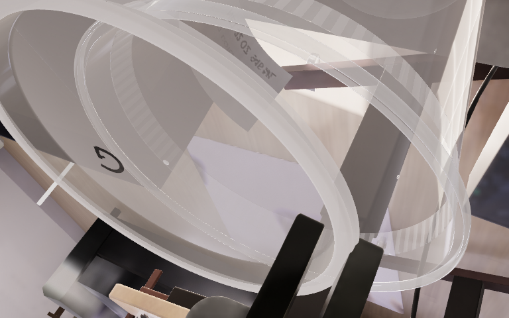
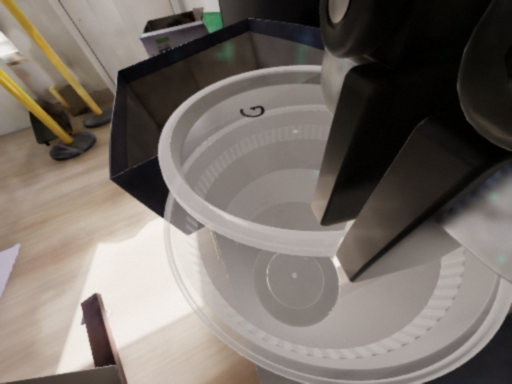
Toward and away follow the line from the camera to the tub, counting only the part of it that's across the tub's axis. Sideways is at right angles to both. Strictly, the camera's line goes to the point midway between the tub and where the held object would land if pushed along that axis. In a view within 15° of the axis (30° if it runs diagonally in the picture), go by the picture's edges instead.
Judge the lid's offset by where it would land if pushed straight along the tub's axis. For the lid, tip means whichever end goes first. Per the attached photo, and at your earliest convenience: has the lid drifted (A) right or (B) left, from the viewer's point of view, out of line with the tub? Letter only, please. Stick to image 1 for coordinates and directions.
B

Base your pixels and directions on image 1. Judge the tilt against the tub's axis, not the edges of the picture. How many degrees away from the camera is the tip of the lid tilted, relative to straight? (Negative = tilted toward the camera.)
3°

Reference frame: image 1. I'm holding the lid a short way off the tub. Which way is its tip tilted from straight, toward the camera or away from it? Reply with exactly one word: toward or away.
away

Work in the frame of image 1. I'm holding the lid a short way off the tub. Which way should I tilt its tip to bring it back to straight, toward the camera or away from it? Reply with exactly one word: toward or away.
toward
